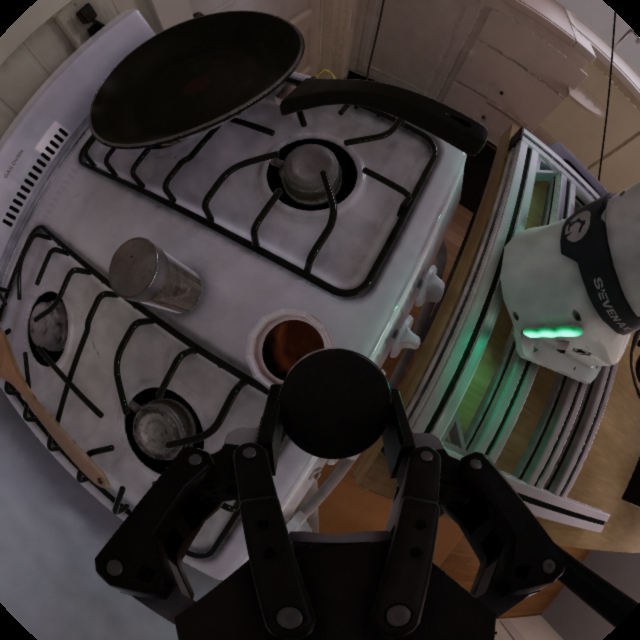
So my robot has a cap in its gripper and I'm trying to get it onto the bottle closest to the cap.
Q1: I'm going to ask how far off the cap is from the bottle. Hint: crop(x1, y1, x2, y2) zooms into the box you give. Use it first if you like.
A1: crop(200, 290, 450, 540)
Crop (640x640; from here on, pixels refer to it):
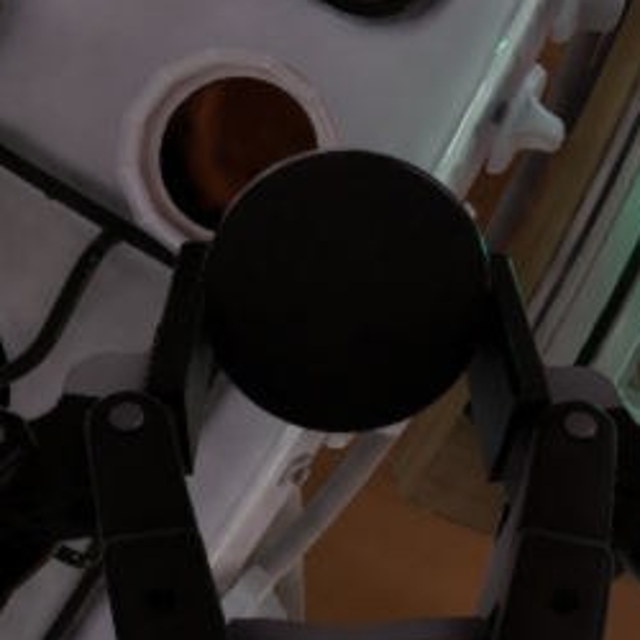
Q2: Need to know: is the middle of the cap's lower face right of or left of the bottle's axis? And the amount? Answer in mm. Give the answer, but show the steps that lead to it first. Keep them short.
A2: Leading end at (339, 278), bottle at (225, 158)
Gap along the axis ≈ 5.7 mm
Pushed straight on, it lands at (338, 273)
Its miss has a component of 113.1 px right
Scale that way ≈ 5.12 px/mm
Offset = 113.1 / 5.12 = 22.1 mm
So: Right, 22.1 mm
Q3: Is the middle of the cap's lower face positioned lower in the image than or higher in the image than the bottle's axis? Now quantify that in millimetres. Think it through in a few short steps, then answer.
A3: Leading end at (339, 278), bottle at (225, 158)
Gap along the axis ≈ 5.7 mm
Pushed straight on, it lands at (338, 273)
Its miss has a component of 115.4 px down in the image
Scale that way ≈ 5.07 px/mm
Offset = 115.4 / 5.07 = 22.8 mm
So: Lower, 22.8 mm
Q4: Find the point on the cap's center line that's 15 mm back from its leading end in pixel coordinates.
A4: (347, 294)
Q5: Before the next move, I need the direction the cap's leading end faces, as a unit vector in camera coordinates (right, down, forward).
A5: [-0.04, 0.08, 1.00]
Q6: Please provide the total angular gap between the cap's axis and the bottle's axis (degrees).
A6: 1°
